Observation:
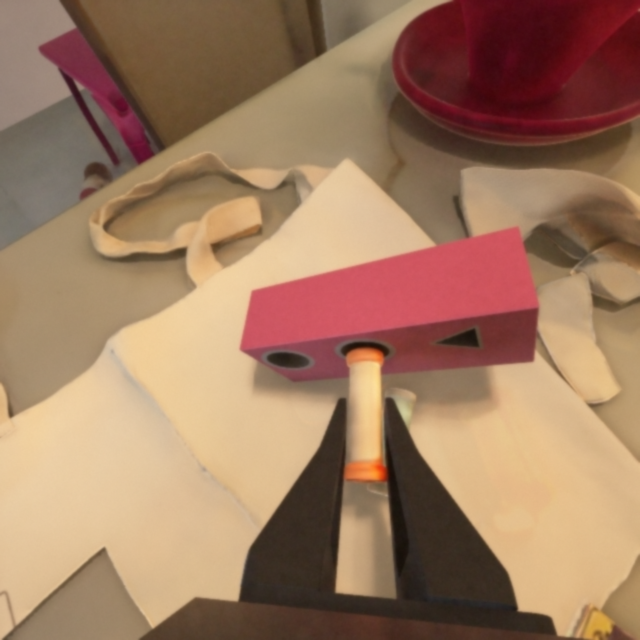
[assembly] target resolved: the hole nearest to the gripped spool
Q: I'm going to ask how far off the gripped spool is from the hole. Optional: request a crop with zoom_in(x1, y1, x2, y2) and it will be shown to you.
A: zoom_in(270, 330, 490, 550)
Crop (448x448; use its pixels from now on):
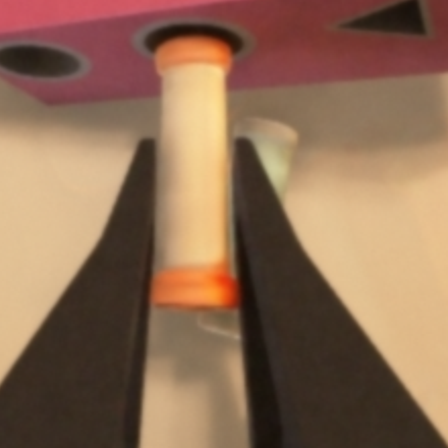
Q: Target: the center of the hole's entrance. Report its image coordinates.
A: (193, 43)
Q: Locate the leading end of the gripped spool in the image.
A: (192, 49)
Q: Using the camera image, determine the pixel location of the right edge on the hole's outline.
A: (243, 45)
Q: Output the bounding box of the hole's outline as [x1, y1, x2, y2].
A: [143, 23, 243, 61]
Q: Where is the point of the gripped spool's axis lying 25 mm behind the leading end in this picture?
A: (193, 149)
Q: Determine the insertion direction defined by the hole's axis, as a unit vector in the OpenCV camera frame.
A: [0.08, -0.88, 0.47]
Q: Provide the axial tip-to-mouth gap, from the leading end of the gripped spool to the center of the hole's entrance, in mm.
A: 0.6
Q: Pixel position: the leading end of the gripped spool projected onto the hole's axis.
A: (193, 46)
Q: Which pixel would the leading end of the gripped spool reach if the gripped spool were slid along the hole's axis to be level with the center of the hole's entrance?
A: (192, 47)
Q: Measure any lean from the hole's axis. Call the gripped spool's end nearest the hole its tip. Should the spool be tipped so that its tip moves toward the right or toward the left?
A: Its tip should move toward the right.
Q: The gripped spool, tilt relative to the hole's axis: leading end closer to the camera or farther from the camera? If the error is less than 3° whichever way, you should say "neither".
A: neither
